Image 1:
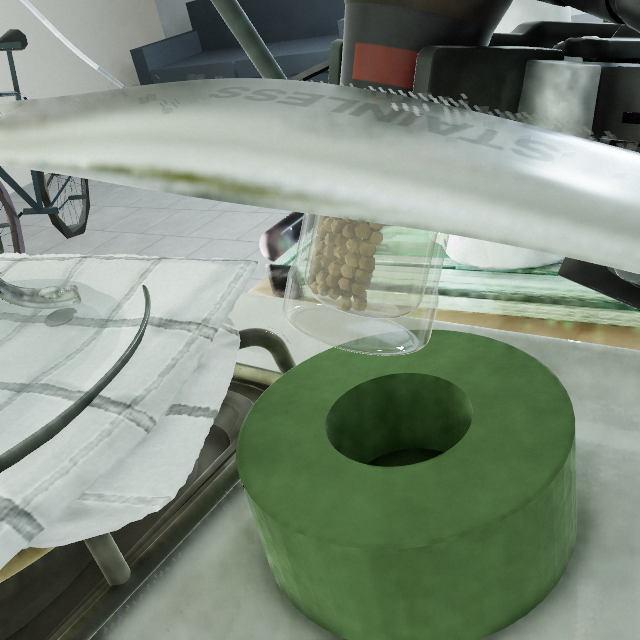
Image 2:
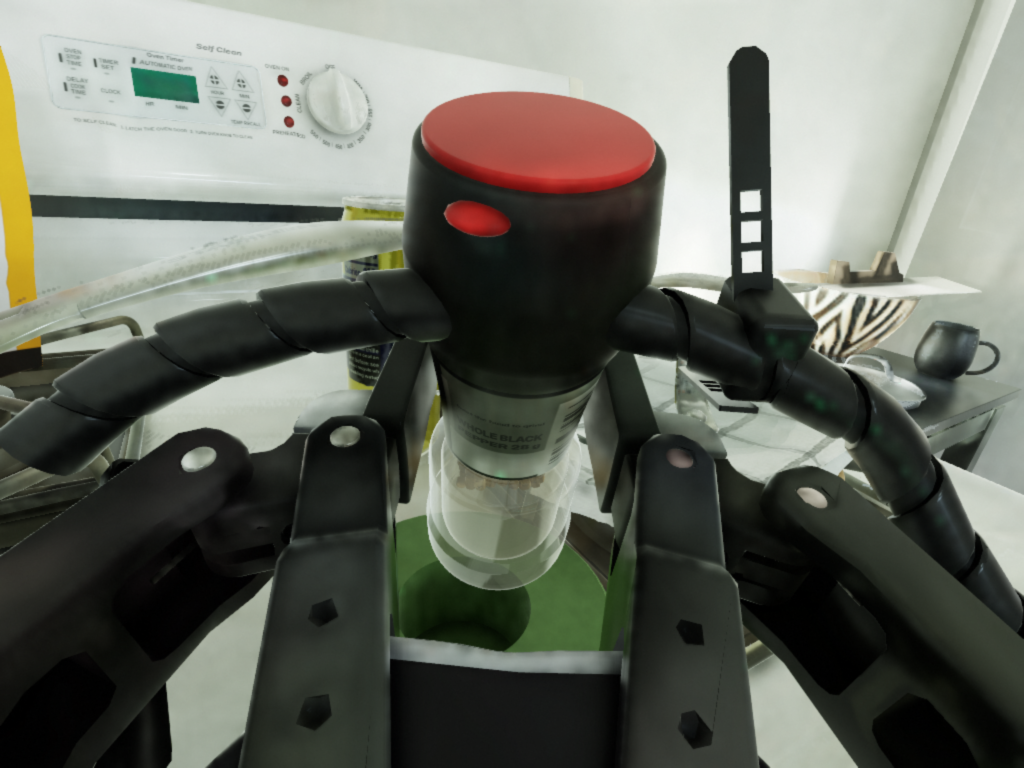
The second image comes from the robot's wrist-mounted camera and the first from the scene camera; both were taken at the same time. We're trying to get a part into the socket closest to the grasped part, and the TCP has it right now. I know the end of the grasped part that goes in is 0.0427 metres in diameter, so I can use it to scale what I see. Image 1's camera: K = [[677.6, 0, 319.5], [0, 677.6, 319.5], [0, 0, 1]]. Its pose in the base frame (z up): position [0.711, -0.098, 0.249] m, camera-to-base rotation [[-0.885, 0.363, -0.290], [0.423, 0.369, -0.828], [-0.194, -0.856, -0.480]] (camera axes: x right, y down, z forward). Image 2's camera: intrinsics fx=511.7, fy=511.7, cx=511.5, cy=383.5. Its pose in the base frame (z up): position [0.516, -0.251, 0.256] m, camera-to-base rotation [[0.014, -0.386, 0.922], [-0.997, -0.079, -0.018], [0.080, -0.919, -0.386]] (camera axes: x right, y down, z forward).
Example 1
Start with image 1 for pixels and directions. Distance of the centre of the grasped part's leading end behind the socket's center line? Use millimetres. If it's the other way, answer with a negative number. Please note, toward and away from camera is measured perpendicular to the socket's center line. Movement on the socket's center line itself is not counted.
6
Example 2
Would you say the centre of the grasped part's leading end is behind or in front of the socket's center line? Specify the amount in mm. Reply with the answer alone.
6 mm behind
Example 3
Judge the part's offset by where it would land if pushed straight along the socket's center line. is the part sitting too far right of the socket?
no
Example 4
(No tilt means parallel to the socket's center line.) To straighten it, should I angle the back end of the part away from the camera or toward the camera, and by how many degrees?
Toward the camera, 11 degrees
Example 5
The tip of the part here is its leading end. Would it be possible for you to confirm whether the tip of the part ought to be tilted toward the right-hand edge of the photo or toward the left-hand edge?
It ought to be tilted toward the right-hand edge.
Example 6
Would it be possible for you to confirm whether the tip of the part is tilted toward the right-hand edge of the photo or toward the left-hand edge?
It is tilted toward the left-hand edge.
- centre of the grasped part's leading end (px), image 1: (354, 328)
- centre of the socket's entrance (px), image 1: (397, 415)
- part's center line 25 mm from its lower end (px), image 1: (372, 243)
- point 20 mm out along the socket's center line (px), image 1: (387, 359)
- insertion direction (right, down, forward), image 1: [0.19, 0.86, 0.48]
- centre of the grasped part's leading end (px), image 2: (497, 525)
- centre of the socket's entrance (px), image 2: (464, 603)
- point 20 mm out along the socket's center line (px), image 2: (467, 554)
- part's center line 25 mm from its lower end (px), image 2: (501, 482)
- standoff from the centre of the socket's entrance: 28 mm
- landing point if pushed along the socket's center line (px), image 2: (491, 594)
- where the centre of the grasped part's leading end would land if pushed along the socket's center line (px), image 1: (370, 407)
